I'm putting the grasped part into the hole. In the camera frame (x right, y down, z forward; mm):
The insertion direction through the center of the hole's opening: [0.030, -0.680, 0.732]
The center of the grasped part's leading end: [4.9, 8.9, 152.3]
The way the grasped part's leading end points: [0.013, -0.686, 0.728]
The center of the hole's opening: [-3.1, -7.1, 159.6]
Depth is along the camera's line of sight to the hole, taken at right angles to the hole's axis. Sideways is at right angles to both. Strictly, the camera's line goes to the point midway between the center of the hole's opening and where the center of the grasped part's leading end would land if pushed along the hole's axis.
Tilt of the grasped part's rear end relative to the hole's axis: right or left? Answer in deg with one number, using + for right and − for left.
1

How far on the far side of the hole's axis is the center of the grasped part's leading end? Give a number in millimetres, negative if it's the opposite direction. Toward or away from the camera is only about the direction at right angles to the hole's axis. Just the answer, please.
6.5

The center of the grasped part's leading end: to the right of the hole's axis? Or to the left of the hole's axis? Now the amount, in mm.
8.7 mm right
